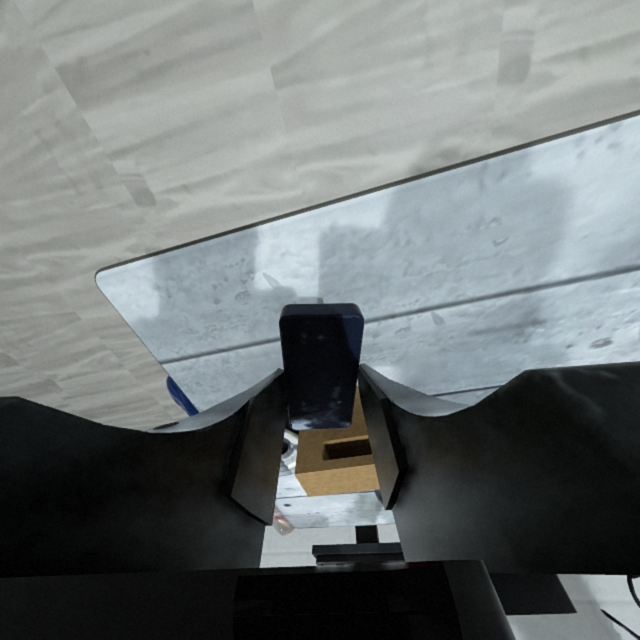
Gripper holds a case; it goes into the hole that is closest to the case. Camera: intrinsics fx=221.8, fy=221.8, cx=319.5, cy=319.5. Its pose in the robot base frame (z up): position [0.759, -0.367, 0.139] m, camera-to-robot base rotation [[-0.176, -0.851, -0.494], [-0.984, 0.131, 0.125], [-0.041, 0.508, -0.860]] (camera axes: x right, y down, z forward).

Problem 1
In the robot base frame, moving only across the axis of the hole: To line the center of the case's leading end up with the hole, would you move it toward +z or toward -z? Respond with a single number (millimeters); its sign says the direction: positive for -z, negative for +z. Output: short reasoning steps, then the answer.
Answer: Move to the right ≈ 12.9 mm, along [0.08, -0.94, -0.32]
Move away from the viewer ≈ -8.6 mm, along [-0.03, 0.32, -0.95]
z: 12.9 × -0.32 + -8.6 × -0.95 = 4.0 mm
So: -4.0
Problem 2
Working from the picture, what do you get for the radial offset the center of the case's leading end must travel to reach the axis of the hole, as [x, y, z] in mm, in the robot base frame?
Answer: [1.3, -14.9, 3.9]
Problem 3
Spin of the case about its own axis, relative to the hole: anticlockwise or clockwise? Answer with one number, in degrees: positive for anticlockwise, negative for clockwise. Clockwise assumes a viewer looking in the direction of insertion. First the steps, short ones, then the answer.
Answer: Across its leading end, its midline runs from (292, 422) to (348, 420)
Matched to the hole, that would run from (292, 420) to (348, 421)
So it's rolled about 3° anticlockwise
So: 3
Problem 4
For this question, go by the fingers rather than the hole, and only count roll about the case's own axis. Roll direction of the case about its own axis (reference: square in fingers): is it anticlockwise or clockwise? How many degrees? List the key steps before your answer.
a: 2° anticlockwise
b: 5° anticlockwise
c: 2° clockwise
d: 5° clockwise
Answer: Across its leading end, its midline runs from (292, 422) to (348, 420)
Square in the fingers, that would run from (292, 421) to (348, 421)
So it's rolled about 2° anticlockwise
So: a
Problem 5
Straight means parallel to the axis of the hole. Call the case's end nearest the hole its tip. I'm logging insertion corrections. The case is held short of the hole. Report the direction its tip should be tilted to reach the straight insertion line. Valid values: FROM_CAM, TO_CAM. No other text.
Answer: TO_CAM
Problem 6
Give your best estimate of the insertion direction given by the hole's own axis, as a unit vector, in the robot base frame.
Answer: [-1.00, -0.09, 0.00]
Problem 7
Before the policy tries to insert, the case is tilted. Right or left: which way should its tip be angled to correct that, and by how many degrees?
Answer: Right, 15 degrees
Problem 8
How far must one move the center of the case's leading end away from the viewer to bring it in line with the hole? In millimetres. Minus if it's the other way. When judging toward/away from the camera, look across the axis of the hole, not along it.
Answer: -8.6
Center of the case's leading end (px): (320, 421)
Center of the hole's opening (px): (350, 446)
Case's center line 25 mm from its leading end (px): (320, 396)
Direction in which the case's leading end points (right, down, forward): [0.00, 0.86, 0.51]
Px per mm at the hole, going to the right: 1.4
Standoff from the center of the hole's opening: 27.0 mm
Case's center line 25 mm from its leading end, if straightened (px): (310, 396)
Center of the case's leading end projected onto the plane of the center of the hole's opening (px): (330, 443)
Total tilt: 16°
